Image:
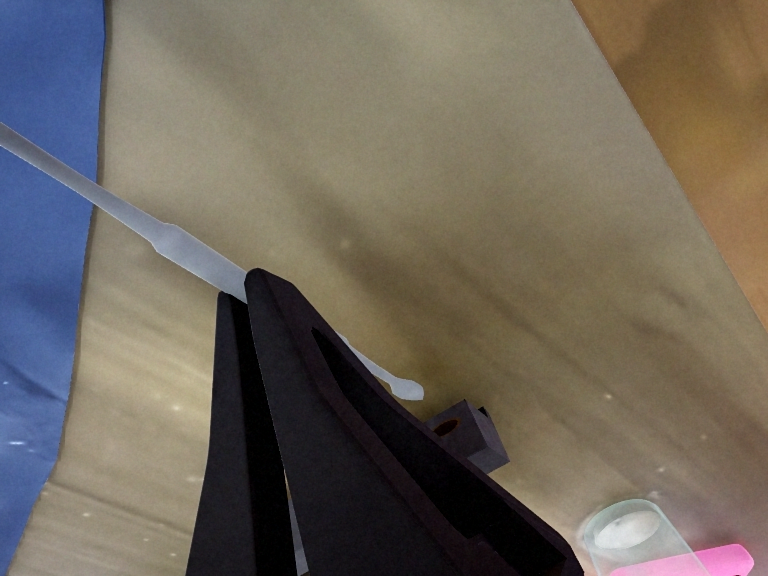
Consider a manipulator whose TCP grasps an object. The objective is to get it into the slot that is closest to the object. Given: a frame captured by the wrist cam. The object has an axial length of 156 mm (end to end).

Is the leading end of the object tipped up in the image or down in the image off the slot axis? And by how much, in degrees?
up, 1°
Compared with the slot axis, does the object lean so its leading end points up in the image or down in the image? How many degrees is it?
up, 1°
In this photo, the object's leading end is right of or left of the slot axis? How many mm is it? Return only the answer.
left, 4 mm
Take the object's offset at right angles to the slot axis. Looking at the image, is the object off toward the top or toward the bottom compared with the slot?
It's off toward the top of the image.
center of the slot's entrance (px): [444, 428]
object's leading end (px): [422, 399]
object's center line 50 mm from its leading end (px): [339, 346]
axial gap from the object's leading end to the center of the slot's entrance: 8 mm
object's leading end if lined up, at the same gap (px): [435, 422]
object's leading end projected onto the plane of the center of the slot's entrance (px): [431, 405]
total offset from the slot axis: 9 mm
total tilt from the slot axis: 1°
